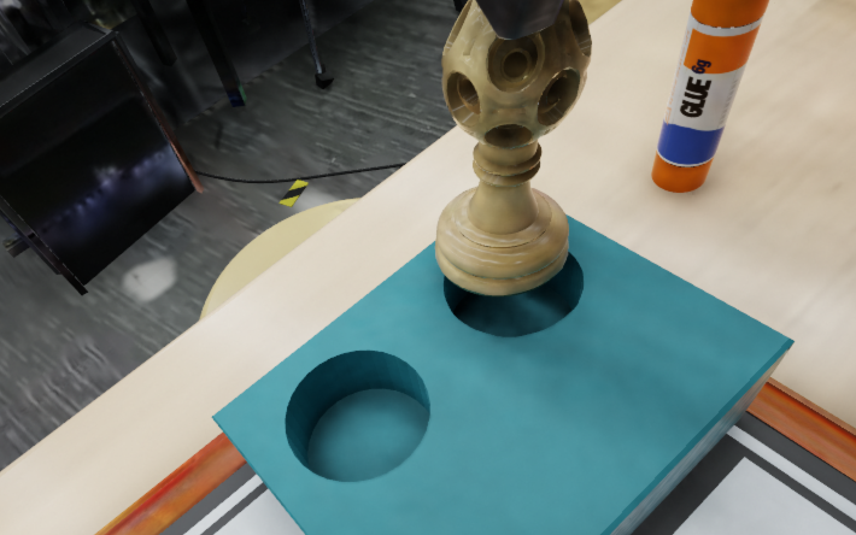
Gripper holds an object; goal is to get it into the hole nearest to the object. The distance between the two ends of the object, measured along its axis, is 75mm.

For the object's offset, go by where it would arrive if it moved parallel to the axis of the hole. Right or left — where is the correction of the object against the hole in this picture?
Right
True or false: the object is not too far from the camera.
False
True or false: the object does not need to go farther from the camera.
True
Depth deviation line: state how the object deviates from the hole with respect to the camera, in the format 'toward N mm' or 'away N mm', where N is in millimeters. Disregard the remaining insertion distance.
away 3.5 mm
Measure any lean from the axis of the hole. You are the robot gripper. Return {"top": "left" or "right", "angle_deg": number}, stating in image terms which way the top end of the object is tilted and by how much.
{"top": "right", "angle_deg": 3}
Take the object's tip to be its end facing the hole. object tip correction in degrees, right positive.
3
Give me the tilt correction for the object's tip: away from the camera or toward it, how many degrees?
Away from the camera, 3°
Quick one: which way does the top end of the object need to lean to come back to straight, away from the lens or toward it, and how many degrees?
Toward the lens, 3°
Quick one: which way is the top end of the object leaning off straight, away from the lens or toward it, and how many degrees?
Away from the lens, 3°
